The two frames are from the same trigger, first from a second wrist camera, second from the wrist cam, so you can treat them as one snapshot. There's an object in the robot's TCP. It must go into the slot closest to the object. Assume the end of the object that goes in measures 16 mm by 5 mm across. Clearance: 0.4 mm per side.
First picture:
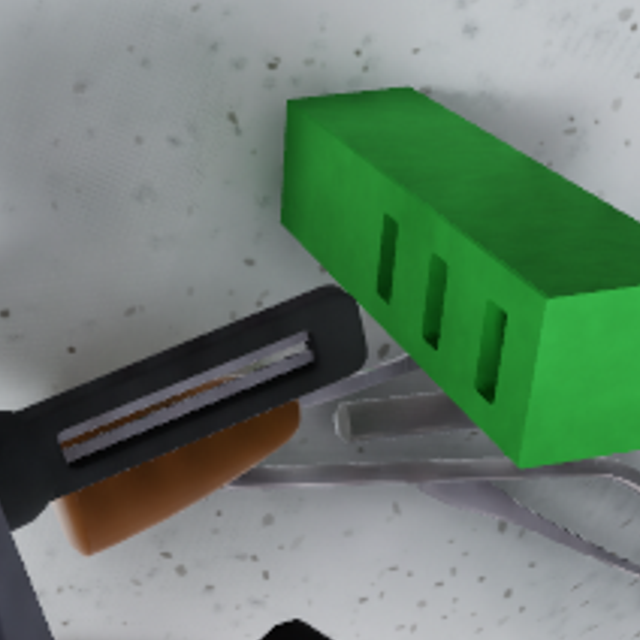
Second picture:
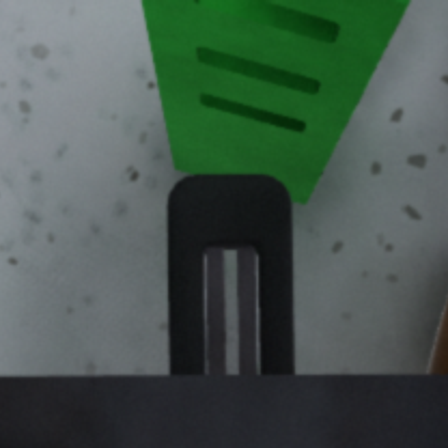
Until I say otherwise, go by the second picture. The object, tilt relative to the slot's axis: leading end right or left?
Left
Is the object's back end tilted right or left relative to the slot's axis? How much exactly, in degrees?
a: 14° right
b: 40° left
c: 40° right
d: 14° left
a
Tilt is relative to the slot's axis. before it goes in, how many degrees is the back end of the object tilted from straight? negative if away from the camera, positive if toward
+4°
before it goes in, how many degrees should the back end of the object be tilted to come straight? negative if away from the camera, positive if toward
-4°
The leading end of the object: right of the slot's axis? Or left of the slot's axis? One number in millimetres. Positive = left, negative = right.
0
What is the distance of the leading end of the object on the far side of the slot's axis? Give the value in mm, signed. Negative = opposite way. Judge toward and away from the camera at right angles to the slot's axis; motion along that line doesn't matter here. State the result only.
-4
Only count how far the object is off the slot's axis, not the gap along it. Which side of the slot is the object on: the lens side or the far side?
the lens side
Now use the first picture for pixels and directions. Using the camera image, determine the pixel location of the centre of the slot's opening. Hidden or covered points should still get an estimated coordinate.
[434, 301]
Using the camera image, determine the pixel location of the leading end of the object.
[358, 322]
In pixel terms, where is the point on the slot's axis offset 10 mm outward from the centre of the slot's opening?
[378, 309]
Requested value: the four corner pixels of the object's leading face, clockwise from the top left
[342, 280], [357, 291], [373, 364], [358, 351]
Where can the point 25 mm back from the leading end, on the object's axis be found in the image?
[219, 379]
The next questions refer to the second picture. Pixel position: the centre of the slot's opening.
[258, 71]
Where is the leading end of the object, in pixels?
[229, 177]
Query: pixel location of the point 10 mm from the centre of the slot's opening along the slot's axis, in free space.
[240, 145]
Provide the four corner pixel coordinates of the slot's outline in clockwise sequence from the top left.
[196, 44], [321, 80], [316, 95], [197, 61]
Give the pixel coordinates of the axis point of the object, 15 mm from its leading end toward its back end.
[231, 293]
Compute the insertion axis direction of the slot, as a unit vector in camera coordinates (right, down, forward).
[0.24, -0.97, -0.04]
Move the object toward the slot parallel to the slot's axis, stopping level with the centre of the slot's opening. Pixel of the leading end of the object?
[257, 60]
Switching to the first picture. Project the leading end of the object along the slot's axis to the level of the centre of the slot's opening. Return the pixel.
[445, 310]
